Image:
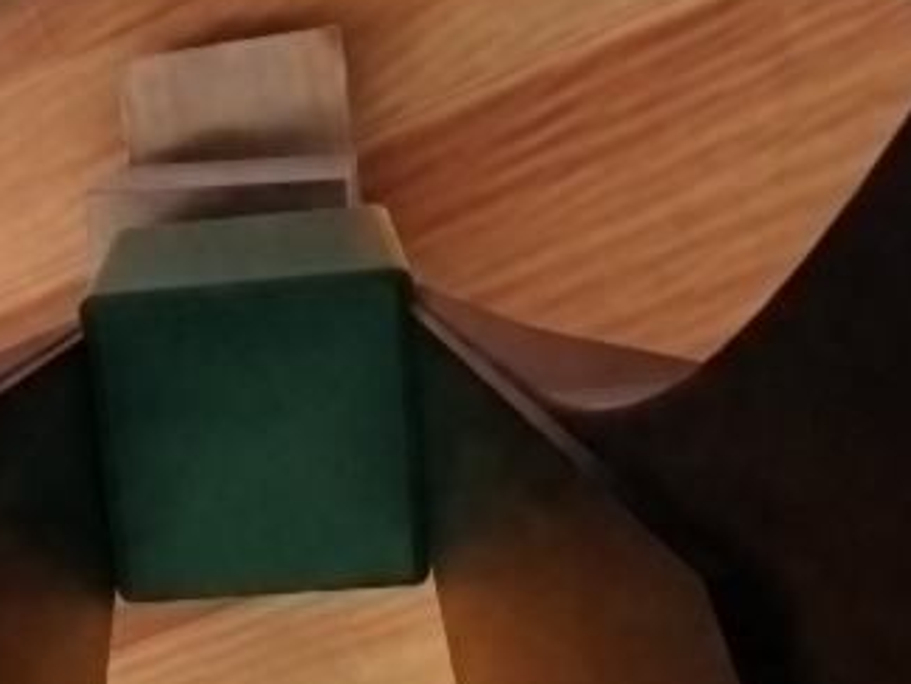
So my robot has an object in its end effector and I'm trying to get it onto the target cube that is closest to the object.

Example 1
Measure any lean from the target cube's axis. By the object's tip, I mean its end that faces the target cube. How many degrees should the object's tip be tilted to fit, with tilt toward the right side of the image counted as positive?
2°
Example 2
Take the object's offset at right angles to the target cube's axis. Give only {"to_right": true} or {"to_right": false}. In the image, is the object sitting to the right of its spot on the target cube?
{"to_right": true}
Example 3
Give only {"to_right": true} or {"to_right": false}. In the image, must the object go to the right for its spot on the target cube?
{"to_right": false}
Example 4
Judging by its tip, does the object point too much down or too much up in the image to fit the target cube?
up
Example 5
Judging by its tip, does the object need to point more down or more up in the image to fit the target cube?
down
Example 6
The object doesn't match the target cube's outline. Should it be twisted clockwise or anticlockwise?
clockwise
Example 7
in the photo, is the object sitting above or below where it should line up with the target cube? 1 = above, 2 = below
2
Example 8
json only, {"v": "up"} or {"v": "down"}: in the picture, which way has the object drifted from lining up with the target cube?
{"v": "down"}
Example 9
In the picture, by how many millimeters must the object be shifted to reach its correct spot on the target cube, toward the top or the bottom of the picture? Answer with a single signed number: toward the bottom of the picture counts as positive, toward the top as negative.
-2.0 mm
